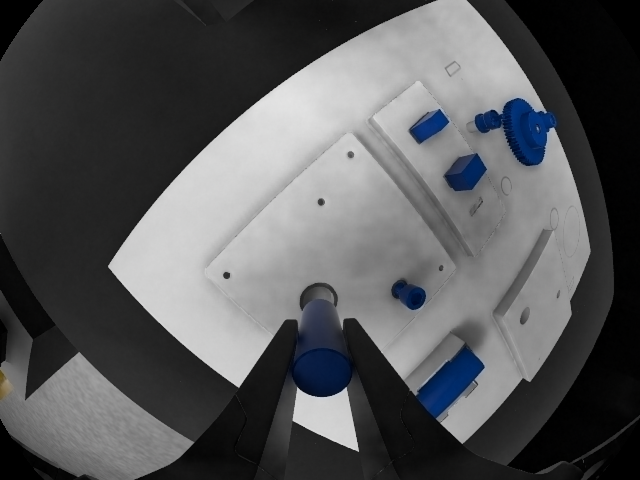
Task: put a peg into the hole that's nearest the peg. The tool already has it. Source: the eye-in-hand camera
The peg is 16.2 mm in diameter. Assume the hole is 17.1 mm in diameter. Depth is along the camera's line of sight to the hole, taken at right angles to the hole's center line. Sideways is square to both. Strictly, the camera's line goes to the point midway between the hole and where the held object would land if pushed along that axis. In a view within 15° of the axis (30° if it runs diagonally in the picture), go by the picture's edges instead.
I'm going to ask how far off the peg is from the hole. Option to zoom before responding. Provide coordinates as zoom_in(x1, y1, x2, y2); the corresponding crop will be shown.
zoom_in(260, 260, 430, 430)
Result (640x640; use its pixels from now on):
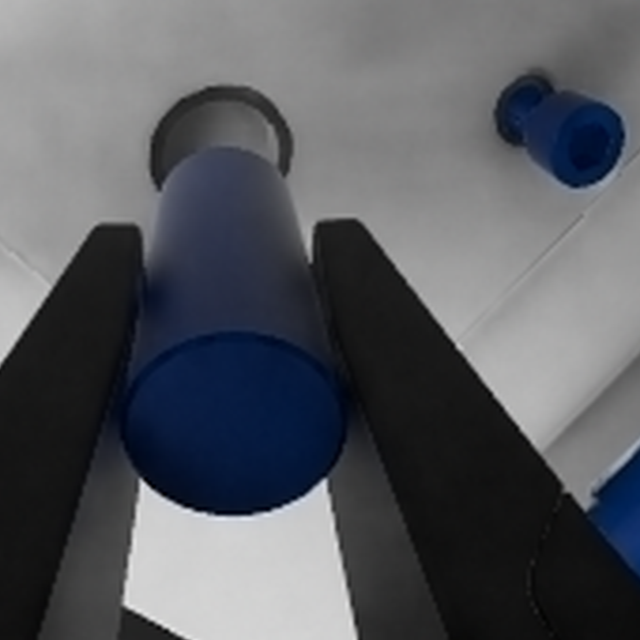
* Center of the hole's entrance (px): (221, 156)
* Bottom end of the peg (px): (225, 210)
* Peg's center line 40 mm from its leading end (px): (231, 373)
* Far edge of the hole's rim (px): (246, 204)
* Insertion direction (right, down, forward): [-0.19, -0.11, 0.98]
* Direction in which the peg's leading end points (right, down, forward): [-0.01, -0.04, 1.00]
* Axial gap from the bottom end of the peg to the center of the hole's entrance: 24.7 mm
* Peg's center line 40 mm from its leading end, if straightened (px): (319, 396)
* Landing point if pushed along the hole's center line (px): (192, 143)
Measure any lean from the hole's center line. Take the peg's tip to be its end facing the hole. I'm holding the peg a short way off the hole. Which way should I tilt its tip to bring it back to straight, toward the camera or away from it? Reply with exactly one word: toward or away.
toward
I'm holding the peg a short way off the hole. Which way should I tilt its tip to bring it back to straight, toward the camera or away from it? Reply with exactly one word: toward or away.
toward
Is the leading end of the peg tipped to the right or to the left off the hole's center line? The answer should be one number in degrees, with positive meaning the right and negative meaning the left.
7
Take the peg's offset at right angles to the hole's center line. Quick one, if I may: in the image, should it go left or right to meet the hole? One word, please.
right
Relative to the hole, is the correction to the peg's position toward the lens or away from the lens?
Away from the lens
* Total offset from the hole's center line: 4.8 mm
